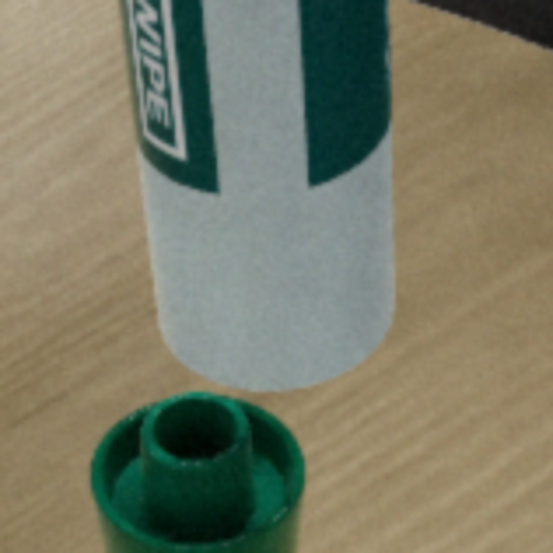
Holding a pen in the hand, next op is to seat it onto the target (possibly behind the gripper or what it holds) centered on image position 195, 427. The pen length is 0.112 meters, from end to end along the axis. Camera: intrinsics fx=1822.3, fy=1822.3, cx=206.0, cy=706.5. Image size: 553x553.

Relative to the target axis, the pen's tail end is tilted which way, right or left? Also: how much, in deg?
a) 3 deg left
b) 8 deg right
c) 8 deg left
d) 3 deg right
a
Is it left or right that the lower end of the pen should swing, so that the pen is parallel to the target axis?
Left
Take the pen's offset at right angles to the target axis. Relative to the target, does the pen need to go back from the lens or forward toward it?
Back from the lens, 2.2 mm.
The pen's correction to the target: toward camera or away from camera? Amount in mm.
Away from camera, 2.2 mm.
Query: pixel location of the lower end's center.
[276, 313]
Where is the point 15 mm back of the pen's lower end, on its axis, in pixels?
[264, 150]
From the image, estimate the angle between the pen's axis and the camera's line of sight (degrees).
49
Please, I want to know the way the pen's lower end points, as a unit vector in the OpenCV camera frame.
[0.09, 0.60, 0.79]
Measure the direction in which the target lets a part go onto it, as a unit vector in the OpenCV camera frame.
[0.04, 0.58, 0.81]
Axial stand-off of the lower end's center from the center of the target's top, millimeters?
14.4 mm
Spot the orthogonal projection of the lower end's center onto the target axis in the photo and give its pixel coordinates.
[187, 298]
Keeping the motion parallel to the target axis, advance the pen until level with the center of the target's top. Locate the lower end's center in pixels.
[277, 443]
